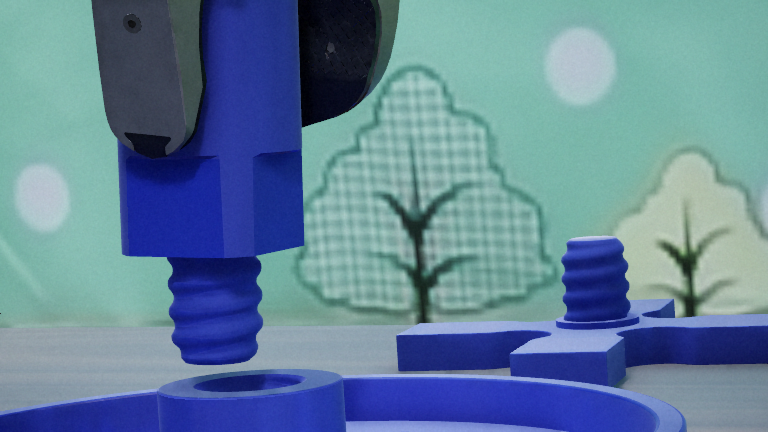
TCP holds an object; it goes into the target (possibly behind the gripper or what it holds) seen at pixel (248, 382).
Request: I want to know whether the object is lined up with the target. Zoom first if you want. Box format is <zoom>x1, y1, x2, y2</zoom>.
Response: <zoom>50, 22, 460, 432</zoom>
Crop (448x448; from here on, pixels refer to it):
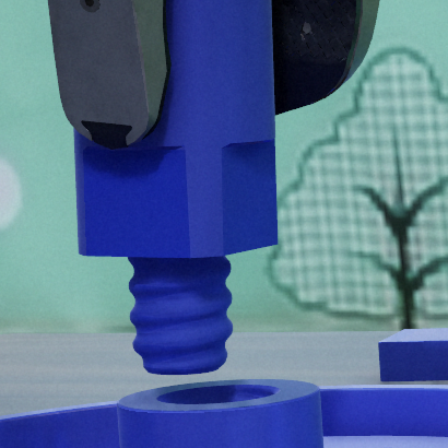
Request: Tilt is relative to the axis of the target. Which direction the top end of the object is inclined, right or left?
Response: It is inclined to the right.
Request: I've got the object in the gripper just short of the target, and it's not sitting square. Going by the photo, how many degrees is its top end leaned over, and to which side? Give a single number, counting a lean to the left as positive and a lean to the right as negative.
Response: -2°
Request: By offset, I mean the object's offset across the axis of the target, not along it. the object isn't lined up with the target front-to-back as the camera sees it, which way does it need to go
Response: forward, toward the camera
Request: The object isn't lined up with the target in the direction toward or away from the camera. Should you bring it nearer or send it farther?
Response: Nearer
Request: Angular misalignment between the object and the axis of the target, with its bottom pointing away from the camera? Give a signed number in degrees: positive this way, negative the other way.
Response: 0
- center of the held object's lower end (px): (184, 369)
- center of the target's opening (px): (217, 394)
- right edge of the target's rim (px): (277, 389)
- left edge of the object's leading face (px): (143, 371)
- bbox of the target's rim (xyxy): [157, 384, 276, 404]
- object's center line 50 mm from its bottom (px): (176, 137)
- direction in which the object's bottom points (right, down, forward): [0.03, 1.00, 0.08]
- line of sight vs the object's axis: 82 degrees
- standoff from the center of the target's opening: 5 mm
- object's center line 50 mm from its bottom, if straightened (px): (168, 138)
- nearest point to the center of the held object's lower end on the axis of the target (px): (215, 370)
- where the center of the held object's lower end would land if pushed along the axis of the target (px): (186, 394)
